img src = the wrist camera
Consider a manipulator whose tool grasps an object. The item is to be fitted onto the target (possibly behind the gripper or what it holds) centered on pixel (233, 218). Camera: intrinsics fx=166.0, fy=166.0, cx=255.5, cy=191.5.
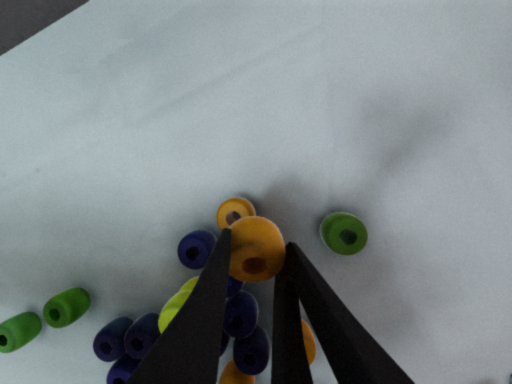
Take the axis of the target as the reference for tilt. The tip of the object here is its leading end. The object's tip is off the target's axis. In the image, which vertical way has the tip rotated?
Up

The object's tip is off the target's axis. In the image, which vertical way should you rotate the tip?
Down

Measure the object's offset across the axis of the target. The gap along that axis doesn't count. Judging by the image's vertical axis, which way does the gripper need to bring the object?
Up

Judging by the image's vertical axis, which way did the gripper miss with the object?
Down

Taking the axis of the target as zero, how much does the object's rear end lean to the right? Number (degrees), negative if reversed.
8.3

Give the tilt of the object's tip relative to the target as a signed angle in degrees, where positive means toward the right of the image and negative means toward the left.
-8.3°
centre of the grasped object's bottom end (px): [252, 234]
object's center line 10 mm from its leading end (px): [253, 249]
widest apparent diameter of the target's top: 36 px
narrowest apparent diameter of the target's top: 35 px
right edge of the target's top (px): [251, 219]
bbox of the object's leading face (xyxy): [227, 214, 277, 251]
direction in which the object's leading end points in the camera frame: [-0.05, -0.49, 0.87]
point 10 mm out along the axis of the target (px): [229, 222]
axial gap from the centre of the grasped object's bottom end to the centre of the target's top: 28.7 mm
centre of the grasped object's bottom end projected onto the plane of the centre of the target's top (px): [258, 221]
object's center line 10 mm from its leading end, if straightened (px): [250, 241]
